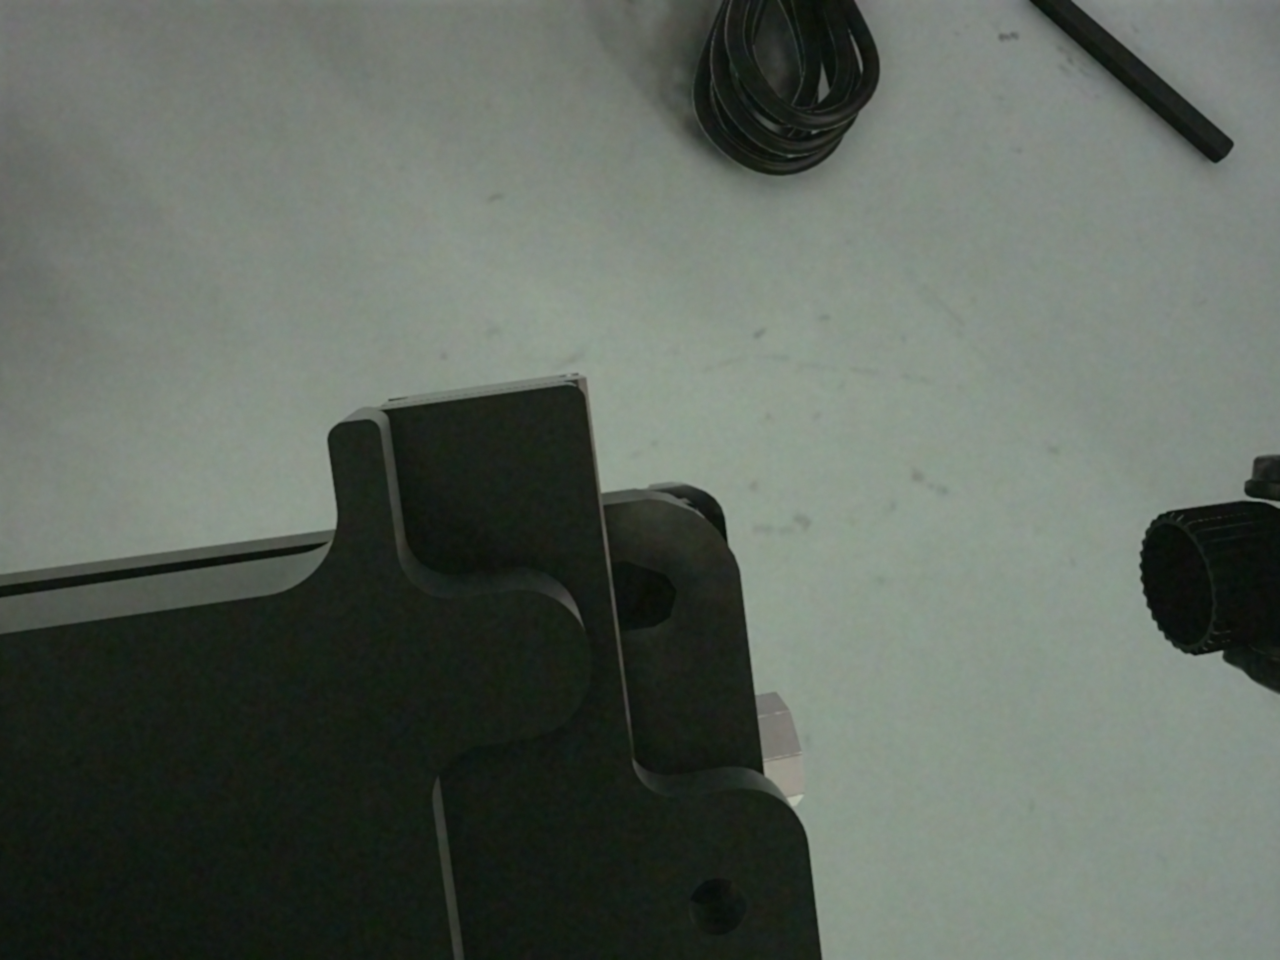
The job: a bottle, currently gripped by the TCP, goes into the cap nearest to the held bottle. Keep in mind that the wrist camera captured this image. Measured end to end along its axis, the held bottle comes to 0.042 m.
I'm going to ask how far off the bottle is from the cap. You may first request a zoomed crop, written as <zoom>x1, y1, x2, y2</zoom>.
<zoom>620, 300, 1280, 960</zoom>
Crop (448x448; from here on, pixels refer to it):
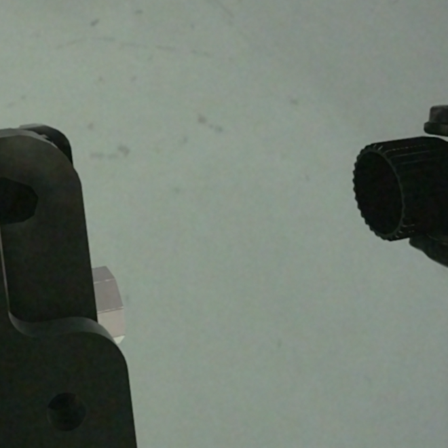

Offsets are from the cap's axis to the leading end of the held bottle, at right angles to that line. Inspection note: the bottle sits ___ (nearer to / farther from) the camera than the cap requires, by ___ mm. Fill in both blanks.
Farther from, 4 mm

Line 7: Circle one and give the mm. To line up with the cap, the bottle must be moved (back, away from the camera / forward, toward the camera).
Forward, toward the camera, 4 mm

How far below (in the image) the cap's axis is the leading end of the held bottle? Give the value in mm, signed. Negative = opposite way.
9

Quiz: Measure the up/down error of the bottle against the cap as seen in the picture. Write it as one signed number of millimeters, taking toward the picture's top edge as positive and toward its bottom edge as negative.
-9 mm
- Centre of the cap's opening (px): (377, 193)
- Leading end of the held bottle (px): (112, 304)
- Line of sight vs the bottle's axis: 75 degrees
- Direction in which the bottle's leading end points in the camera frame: [0.97, -0.16, 0.19]
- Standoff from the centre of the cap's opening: 45 mm
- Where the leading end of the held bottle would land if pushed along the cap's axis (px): (377, 252)
